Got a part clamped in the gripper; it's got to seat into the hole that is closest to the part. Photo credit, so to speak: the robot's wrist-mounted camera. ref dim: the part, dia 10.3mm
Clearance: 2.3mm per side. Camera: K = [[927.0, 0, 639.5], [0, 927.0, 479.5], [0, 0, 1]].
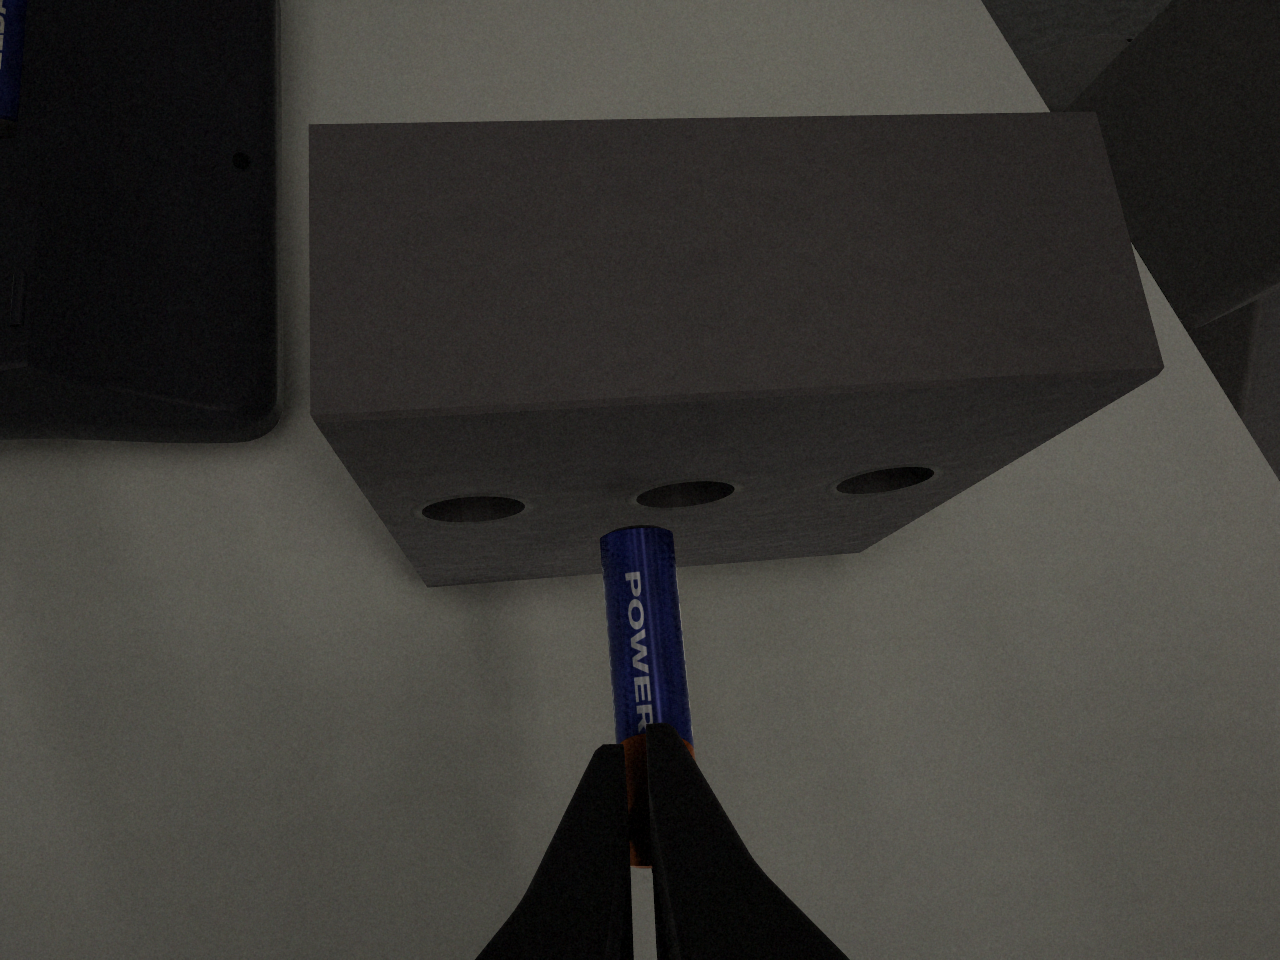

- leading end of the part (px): (635, 531)
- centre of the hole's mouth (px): (685, 495)
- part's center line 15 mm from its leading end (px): (645, 638)
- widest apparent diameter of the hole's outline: 99 px
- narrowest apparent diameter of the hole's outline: 24 px
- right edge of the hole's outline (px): (734, 489)
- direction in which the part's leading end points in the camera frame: [-0.09, -0.96, 0.27]
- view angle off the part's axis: 77 degrees
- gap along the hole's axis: 6.3 mm
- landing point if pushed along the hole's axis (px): (631, 488)
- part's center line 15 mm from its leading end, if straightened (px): (646, 638)
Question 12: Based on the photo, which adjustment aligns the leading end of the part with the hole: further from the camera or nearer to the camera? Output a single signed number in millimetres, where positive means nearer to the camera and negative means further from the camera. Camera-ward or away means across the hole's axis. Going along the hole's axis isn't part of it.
-7.4
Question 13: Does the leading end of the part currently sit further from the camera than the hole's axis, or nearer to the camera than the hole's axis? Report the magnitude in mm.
nearer, 7.4 mm
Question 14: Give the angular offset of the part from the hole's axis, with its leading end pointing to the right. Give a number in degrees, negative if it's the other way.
+1
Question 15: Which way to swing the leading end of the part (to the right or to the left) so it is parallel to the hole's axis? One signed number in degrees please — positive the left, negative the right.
+1
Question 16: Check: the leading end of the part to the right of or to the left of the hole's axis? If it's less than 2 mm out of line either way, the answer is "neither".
left
